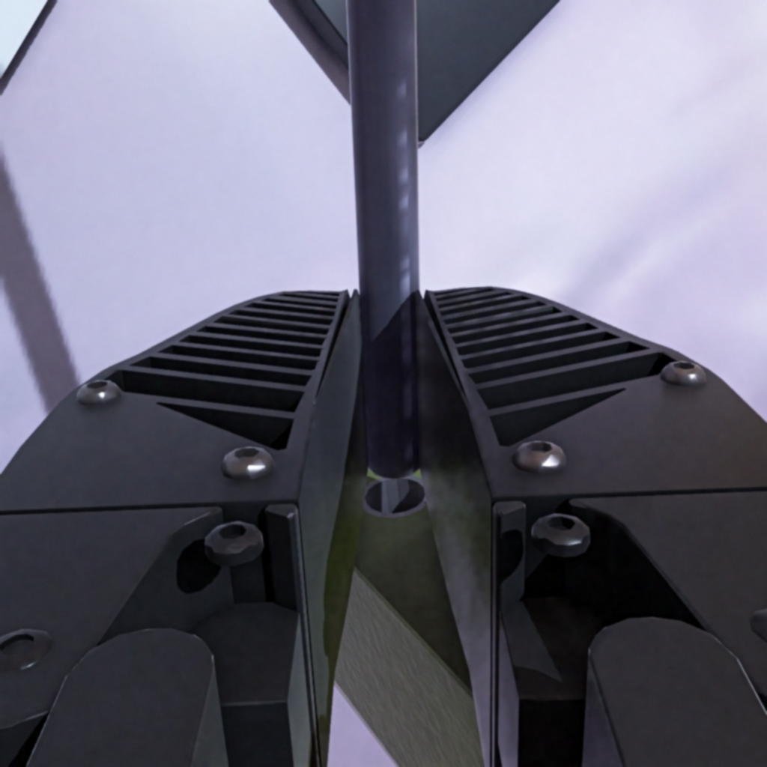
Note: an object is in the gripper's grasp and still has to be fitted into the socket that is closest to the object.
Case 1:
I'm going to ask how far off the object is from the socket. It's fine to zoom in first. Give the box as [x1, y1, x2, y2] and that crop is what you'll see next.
[210, 240, 550, 580]
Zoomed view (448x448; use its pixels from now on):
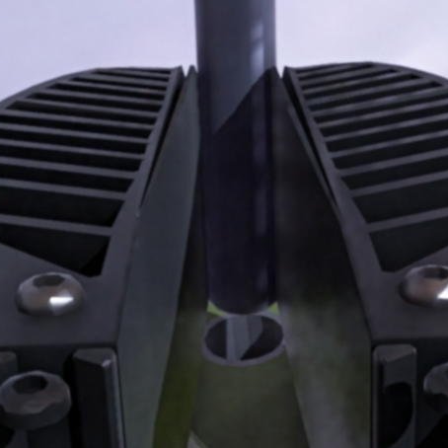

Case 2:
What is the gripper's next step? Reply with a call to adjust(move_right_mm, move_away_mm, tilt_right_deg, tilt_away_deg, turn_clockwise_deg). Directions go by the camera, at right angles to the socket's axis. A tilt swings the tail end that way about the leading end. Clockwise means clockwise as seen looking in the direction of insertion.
adjust(-0.4, 4.5, -5, -3, 0)

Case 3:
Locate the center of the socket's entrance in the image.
[244, 336]

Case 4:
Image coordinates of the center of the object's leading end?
[243, 300]

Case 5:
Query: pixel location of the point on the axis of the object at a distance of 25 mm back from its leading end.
[237, 83]

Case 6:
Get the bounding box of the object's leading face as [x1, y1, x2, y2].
[207, 283, 279, 319]

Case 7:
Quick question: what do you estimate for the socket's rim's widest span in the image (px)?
79 px

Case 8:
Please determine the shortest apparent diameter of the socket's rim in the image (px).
45 px

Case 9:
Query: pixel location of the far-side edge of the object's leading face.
[241, 282]

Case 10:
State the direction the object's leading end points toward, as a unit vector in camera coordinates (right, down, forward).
[0.03, 0.91, 0.41]

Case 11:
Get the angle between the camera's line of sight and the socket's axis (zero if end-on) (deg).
55.4°

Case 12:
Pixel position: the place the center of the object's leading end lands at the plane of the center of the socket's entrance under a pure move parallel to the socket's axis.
[250, 359]
